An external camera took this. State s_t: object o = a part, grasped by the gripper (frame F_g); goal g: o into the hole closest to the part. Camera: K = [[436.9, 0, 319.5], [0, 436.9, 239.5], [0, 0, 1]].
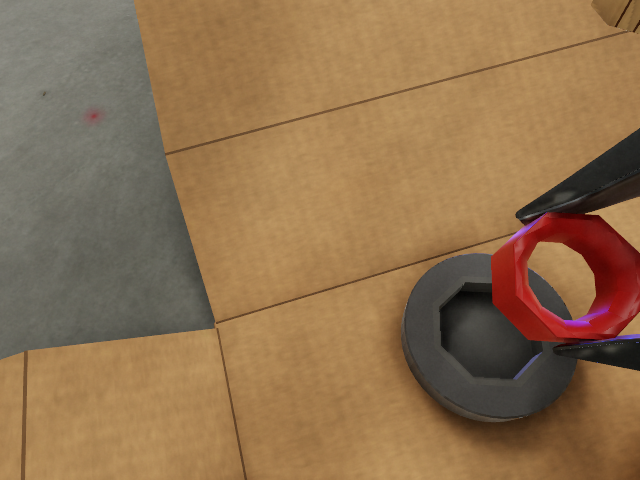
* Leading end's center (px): (548, 283)
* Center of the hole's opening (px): (489, 328)
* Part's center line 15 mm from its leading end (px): (579, 273)
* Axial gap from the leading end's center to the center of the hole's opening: 31.5 mm
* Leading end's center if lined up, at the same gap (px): (521, 296)
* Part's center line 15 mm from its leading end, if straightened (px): (572, 261)
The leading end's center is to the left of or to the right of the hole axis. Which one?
Right
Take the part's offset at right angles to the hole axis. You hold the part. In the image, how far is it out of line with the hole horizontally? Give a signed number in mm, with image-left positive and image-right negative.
-8.1 mm
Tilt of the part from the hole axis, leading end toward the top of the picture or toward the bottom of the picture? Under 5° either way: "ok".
Up
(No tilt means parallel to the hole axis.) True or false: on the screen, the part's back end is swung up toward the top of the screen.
False
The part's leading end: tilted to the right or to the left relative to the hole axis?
Left
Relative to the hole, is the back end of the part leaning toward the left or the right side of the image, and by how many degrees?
Toward the right side, 4 degrees
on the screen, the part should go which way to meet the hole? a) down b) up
a
